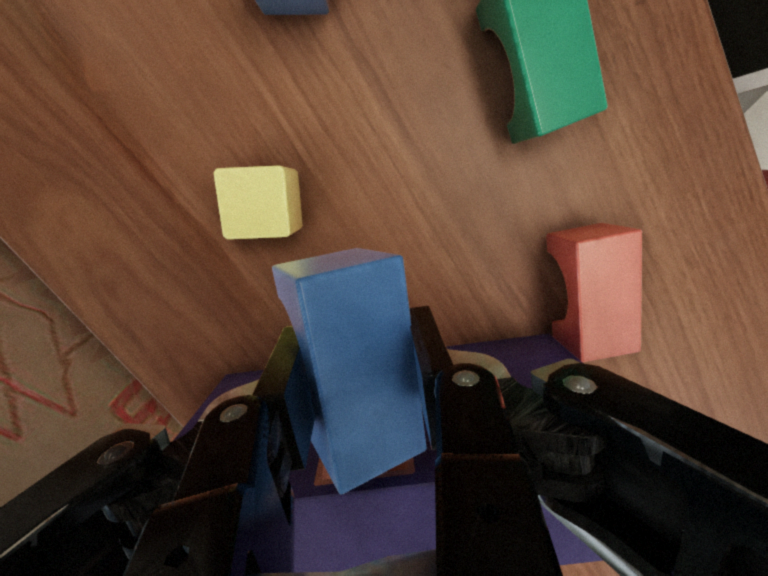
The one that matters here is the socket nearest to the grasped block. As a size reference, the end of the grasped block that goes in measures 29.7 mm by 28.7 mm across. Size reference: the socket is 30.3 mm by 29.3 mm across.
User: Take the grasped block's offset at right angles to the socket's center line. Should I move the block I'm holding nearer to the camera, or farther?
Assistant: I should move it farther.

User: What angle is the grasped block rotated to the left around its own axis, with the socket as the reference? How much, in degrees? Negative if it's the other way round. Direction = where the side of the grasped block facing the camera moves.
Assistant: -27.3

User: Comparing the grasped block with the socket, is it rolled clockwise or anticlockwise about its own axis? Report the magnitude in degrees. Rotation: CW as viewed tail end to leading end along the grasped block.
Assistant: 27.3° anticlockwise

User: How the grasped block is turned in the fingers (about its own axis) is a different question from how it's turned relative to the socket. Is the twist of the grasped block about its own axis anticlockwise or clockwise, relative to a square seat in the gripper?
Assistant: anticlockwise

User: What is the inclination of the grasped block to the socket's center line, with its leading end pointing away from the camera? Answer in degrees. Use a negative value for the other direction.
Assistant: -1.5

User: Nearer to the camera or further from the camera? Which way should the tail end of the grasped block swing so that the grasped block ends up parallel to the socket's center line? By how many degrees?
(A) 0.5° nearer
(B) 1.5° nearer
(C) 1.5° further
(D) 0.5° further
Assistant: B

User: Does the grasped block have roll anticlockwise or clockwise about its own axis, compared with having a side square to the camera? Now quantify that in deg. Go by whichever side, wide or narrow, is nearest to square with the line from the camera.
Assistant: 18.4° anticlockwise
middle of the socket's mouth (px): [365, 442]
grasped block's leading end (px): [365, 444]
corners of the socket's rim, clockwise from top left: [332, 421], [402, 412], [408, 469], [320, 479]
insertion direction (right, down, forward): [0.13, 0.95, 0.28]
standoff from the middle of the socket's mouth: 12.5 mm
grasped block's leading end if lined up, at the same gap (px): [360, 414]
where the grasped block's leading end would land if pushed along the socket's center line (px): [370, 475]
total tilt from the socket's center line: 1.5°
